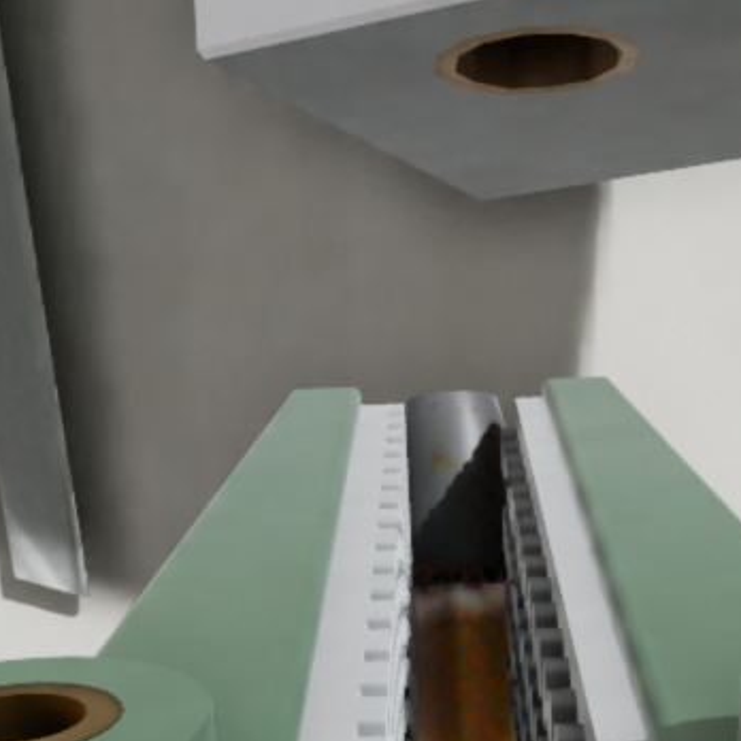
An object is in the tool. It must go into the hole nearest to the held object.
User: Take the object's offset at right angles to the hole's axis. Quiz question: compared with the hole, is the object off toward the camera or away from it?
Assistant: Away from it

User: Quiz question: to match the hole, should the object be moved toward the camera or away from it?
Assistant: Toward it

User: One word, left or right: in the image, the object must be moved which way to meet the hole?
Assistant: right
